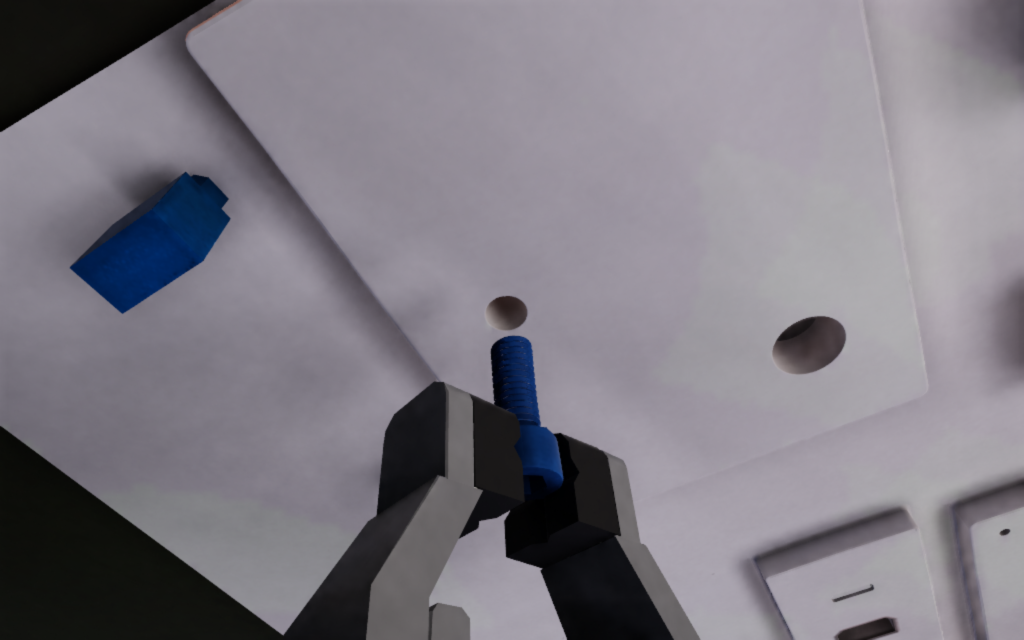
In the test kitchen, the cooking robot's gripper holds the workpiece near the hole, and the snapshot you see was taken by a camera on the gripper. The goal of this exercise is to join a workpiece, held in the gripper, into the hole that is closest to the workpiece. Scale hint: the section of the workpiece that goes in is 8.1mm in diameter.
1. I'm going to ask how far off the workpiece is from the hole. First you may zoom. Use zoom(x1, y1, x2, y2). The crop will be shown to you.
zoom(360, 250, 750, 640)
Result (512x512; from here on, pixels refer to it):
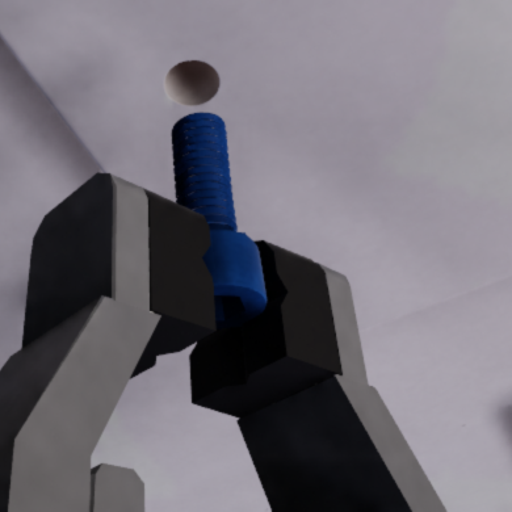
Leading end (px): (198, 128)
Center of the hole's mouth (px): (192, 83)
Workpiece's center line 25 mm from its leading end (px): (213, 287)
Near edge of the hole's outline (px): (189, 61)
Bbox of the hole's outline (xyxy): [165, 61, 219, 105]
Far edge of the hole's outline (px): (194, 105)
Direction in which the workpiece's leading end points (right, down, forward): [-0.08, -0.77, 0.63]
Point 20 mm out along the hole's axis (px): (199, 159)
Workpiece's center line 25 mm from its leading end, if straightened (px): (211, 254)
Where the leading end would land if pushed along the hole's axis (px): (189, 50)
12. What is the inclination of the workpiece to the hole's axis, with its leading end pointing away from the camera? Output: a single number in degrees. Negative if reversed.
-16
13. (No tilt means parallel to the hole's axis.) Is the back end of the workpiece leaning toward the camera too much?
No
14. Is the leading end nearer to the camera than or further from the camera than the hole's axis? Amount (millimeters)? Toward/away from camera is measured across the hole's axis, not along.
Nearer, 6.7 mm
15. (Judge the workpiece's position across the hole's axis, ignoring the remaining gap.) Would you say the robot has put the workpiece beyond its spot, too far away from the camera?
No
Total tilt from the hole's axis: 16 degrees
